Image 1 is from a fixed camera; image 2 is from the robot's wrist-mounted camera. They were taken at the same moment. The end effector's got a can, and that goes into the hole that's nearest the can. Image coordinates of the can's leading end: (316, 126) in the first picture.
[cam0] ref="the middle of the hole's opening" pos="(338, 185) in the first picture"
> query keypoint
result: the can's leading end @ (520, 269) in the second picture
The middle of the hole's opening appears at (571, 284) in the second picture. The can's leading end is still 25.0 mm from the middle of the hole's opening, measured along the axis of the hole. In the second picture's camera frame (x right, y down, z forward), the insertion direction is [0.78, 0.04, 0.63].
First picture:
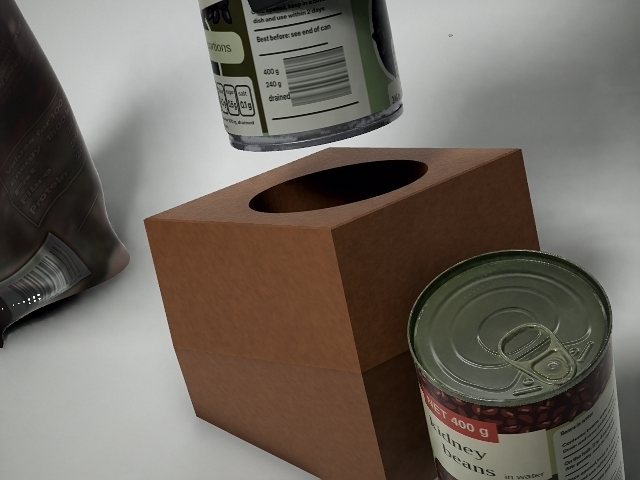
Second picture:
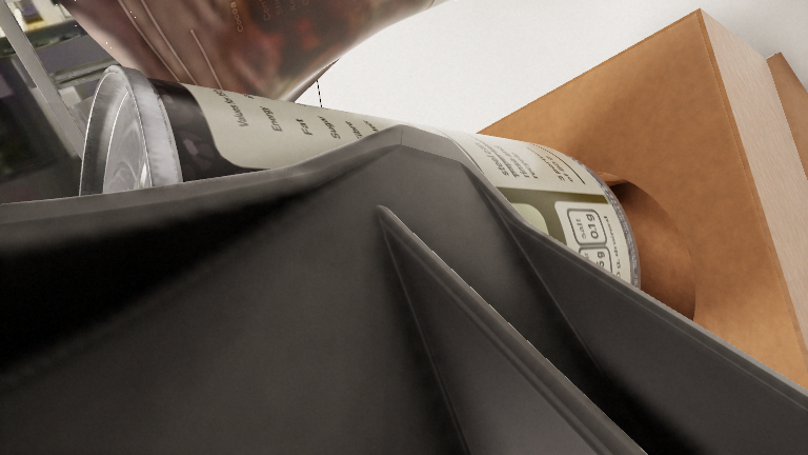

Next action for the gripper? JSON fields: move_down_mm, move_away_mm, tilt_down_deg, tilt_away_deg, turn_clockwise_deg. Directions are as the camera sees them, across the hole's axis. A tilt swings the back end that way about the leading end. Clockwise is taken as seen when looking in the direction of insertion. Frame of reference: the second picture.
{"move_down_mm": 5.4, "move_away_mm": -0.7, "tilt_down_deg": -2, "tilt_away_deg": 0, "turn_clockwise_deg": 0}
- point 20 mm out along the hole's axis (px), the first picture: (328, 138)
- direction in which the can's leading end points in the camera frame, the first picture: [0.19, 0.95, 0.27]
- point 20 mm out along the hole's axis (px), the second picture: (534, 287)
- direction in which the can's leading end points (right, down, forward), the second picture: [0.78, 0.00, 0.63]
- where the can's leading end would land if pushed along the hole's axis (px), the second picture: (568, 268)
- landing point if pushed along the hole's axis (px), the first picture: (329, 185)

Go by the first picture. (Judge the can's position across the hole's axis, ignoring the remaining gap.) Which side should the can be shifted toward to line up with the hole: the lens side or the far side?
the lens side
